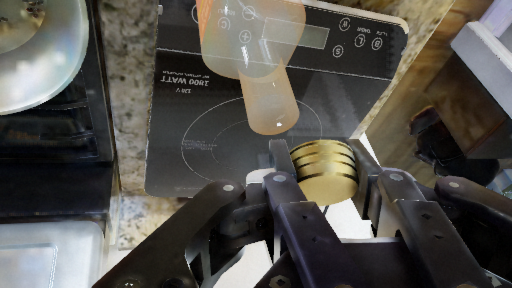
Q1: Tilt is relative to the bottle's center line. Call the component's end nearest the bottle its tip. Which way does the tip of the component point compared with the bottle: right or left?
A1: Right
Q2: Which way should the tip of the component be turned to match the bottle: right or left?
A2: Left
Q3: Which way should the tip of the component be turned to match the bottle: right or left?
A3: Left
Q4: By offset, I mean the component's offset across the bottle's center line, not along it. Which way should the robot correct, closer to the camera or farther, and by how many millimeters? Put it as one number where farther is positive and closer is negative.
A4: -8.9 mm
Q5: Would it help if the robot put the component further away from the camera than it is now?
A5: No
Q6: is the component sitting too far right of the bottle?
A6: yes
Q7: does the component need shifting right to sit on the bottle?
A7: no
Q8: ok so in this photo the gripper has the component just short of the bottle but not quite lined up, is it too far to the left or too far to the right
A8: too far to the right
